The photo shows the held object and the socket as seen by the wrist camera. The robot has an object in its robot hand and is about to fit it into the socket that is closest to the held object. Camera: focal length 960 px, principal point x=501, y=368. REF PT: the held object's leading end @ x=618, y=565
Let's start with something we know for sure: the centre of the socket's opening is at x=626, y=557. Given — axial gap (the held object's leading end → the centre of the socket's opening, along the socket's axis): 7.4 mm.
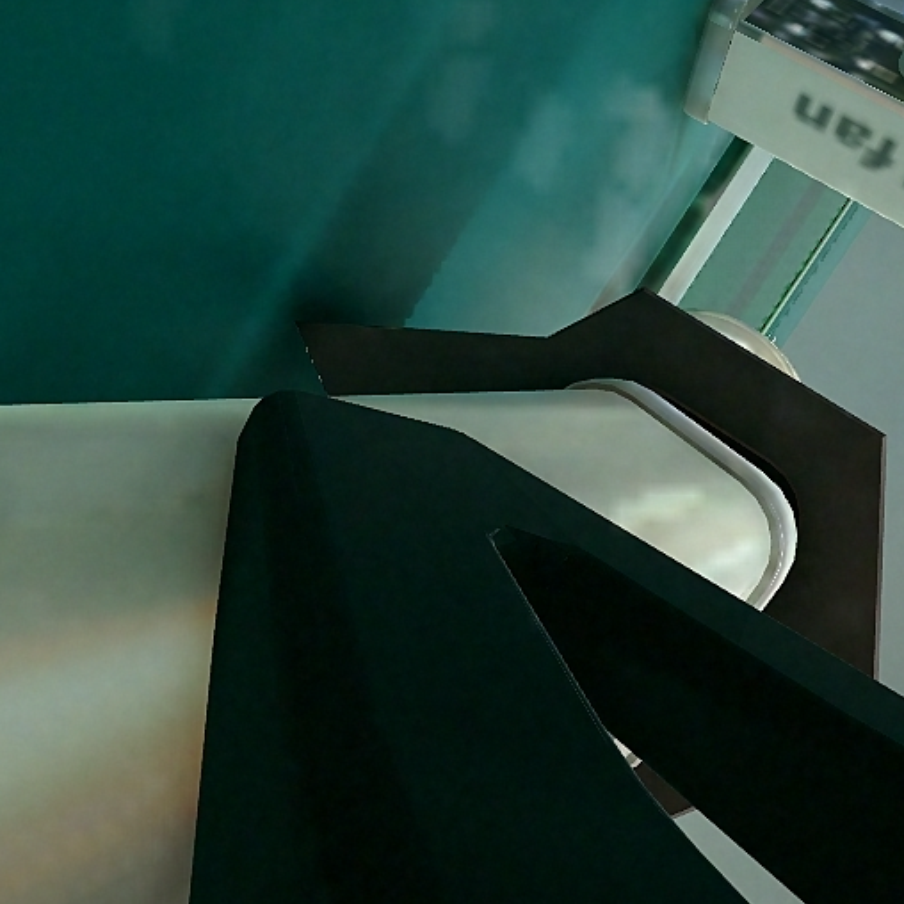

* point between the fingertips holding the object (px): x=213, y=668
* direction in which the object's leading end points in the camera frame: [0.51, 0.01, 0.86]
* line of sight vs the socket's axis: 8.0°
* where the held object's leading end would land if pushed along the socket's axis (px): x=627, y=561
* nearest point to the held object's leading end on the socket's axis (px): x=617, y=561

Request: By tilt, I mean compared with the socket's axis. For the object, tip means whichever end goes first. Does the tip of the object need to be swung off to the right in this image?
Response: No.

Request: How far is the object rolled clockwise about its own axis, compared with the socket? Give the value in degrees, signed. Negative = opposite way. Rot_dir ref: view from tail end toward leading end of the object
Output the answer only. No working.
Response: 2.5

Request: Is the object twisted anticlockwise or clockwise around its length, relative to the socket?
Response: clockwise

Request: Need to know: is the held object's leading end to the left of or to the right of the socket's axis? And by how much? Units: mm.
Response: 0 mm

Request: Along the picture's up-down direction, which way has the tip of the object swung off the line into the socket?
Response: Upward

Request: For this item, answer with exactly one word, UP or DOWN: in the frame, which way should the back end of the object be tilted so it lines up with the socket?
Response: UP

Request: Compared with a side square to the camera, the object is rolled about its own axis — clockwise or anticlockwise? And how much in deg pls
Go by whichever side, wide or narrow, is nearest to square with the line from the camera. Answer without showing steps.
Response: anticlockwise, 29.6°
